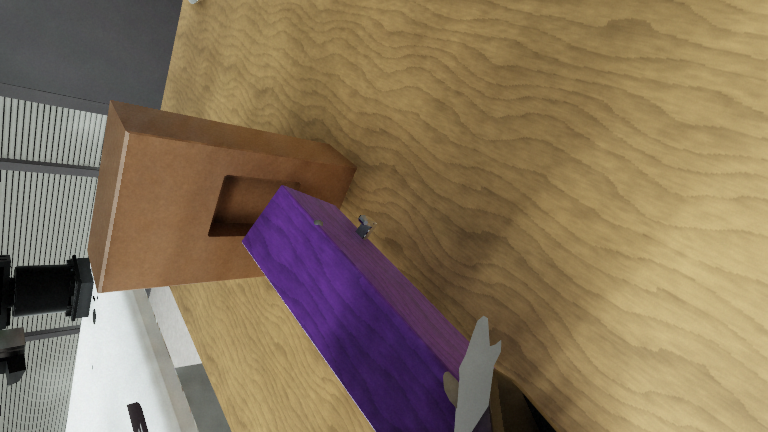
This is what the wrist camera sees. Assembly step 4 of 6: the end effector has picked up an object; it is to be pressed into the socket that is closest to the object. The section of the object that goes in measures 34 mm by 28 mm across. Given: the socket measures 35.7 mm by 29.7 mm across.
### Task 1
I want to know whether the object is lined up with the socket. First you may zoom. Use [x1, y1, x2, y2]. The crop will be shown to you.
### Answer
[100, 52, 480, 432]
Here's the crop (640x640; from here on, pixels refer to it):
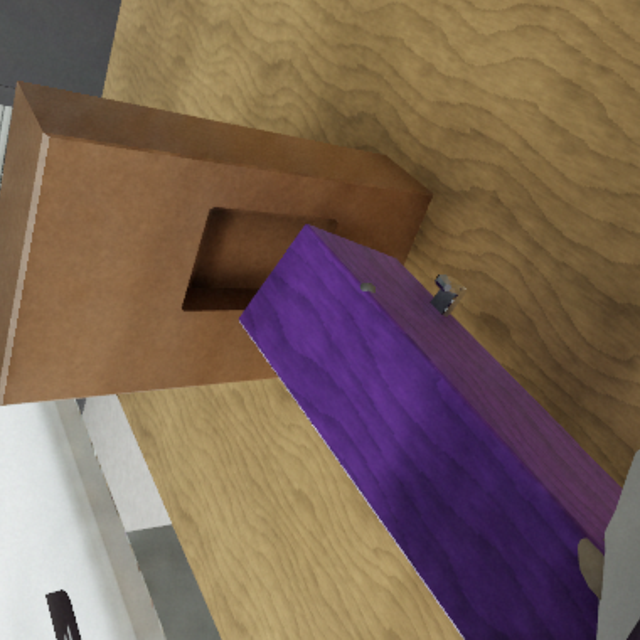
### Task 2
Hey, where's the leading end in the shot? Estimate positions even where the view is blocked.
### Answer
(321, 285)
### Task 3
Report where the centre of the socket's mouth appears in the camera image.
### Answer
(263, 263)
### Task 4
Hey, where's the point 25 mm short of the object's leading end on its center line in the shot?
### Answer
(377, 351)
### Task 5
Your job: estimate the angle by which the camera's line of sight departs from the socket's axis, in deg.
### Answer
40
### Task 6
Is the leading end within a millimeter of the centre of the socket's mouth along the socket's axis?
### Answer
No
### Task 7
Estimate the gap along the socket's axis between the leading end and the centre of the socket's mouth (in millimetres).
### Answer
19.9
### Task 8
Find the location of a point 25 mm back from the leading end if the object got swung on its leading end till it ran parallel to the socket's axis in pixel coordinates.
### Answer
(373, 346)
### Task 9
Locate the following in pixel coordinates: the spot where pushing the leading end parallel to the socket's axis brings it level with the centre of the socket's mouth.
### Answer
(287, 245)
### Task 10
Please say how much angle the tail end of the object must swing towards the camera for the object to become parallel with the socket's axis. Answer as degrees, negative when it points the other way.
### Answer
6
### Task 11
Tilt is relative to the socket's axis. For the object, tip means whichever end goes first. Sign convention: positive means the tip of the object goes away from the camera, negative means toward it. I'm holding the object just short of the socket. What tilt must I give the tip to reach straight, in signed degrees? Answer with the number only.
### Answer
6
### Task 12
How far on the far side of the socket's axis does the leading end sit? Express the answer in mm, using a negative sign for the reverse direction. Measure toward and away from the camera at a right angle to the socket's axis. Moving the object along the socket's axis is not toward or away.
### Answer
-0.3
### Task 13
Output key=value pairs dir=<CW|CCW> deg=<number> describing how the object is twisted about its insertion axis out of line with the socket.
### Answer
dir=CW deg=16
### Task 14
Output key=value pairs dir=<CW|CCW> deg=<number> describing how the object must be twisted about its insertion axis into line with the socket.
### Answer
dir=CCW deg=16
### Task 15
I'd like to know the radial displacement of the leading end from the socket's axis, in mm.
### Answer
7.8
